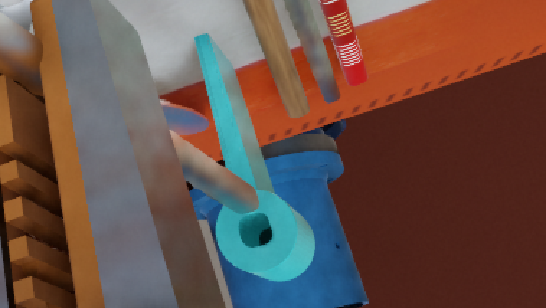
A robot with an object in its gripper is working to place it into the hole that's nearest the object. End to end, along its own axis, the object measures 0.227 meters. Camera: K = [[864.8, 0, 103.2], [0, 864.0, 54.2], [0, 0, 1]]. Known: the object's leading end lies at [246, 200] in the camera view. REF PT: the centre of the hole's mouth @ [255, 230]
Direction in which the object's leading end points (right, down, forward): [0.39, 0.31, 0.87]

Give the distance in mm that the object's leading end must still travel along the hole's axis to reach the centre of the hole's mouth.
Can't tell exactly when looking along the axis: probably 16 to 37 mm. A look from the side would help.
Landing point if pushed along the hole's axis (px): [266, 215]
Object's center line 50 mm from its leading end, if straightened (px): [177, 150]

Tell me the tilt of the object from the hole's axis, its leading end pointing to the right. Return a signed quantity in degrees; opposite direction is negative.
2

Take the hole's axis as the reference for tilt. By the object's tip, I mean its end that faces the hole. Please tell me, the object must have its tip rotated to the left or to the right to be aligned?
To the left.

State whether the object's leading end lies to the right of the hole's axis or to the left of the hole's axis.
Right

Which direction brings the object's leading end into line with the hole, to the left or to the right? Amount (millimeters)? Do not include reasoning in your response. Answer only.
Left, 2.7 mm

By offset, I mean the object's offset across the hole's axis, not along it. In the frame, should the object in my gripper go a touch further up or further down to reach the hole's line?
down

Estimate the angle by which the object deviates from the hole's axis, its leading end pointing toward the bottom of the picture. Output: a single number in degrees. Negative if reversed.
1
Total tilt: 3°
